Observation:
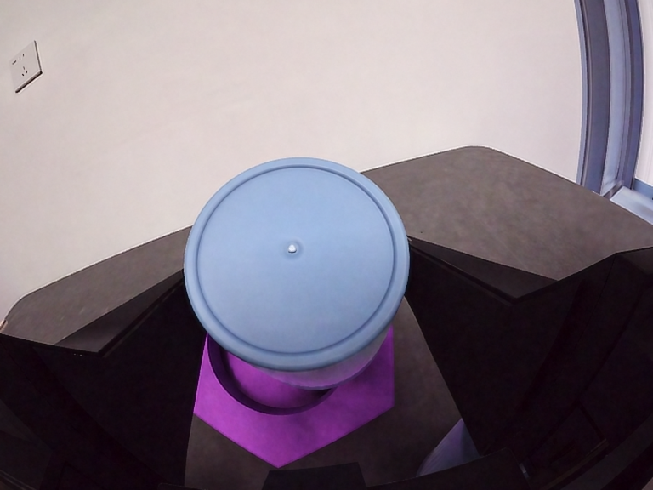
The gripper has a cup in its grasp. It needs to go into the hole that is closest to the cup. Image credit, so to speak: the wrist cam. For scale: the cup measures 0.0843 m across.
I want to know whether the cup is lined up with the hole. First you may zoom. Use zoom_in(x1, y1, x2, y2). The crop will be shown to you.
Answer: zoom_in(120, 90, 520, 490)
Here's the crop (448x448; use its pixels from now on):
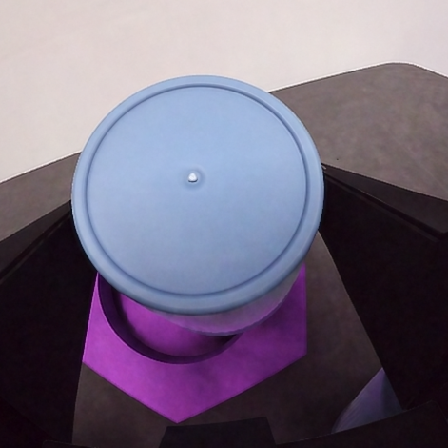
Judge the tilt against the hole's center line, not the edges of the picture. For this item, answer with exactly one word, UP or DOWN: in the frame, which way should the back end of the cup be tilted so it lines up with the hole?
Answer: DOWN
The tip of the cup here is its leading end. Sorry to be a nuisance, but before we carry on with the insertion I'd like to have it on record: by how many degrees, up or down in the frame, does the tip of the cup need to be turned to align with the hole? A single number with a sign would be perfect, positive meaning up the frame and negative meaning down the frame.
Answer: +3°
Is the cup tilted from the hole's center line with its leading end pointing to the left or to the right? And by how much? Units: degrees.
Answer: 1° right
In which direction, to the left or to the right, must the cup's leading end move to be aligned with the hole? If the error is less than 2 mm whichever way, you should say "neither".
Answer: left
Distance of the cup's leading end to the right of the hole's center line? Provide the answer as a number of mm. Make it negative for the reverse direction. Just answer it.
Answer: 22.5
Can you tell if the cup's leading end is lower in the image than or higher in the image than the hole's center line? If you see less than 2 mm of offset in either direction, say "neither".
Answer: higher
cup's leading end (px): (217, 255)
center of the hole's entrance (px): (175, 283)
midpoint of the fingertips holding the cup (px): (202, 190)
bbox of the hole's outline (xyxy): [97, 202, 259, 364]
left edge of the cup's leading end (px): (139, 253)
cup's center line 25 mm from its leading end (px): (214, 247)
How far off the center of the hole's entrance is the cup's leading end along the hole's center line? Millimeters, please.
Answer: Can't tell exactly from nearly end-on: about 0 to 16 mm. A side view would settle it.
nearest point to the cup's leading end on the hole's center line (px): (174, 282)
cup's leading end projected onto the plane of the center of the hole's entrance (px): (217, 256)
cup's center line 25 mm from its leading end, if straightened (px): (215, 249)
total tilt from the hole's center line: 3°
